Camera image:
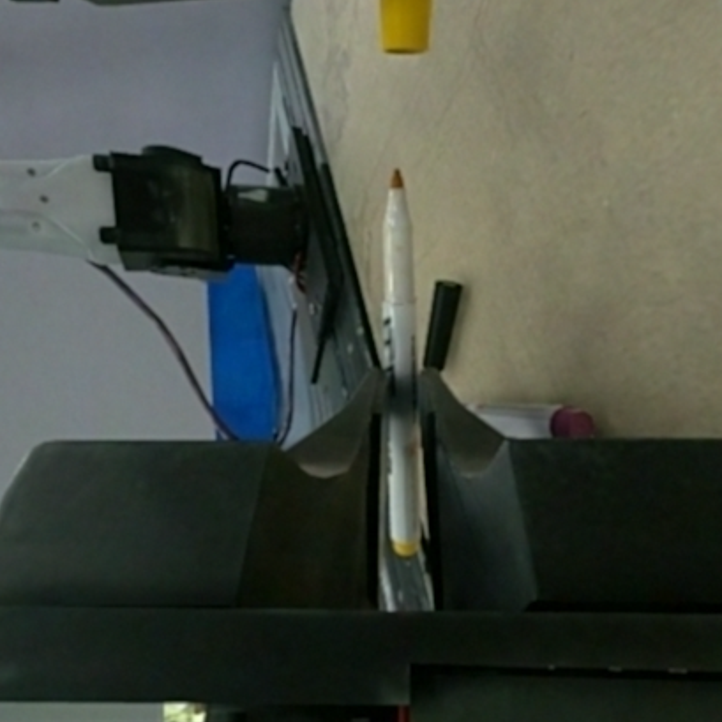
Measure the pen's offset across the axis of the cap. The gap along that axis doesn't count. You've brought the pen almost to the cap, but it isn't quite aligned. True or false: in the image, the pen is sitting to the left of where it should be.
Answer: True
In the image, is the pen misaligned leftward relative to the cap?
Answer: Yes
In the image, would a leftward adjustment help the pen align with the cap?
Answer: No
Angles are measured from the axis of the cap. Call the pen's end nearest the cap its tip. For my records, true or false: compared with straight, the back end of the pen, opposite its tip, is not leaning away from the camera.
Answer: False
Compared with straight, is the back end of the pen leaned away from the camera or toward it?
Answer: Away from the camera
